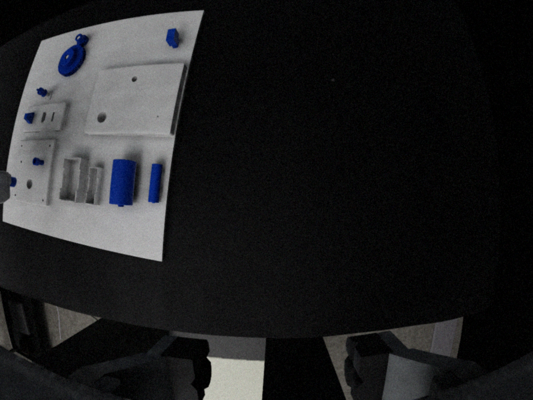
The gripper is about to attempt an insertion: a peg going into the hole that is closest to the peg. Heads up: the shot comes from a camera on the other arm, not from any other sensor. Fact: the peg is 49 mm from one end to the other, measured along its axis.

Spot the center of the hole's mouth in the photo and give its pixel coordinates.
[29, 183]
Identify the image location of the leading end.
[14, 182]
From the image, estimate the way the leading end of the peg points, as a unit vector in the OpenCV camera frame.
[0.04, 0.10, 0.99]
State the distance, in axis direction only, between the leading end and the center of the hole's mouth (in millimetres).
35.8 mm
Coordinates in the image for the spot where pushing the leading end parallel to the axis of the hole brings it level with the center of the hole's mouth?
[29, 183]
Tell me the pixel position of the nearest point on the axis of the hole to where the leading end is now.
[14, 182]
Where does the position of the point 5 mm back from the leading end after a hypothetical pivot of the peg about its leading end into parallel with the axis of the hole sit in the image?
[12, 182]
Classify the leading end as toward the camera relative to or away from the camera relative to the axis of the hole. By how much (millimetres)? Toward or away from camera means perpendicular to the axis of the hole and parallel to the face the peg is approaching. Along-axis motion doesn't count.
Hard to tell from this view: somewhere between 5.0 mm toward and 9.0 mm away. I'd look again from closer, or from another side.
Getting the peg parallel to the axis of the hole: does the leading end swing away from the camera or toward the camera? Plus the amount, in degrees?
Can't tell exactly from this view: probably between 3.0 deg toward and 33.0 deg away. A closer look or another angle would help.
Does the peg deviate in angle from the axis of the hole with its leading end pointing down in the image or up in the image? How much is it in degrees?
Can't tell exactly from this view: probably between 6.0 deg up and 30.0 deg down. A closer look or another angle would help.
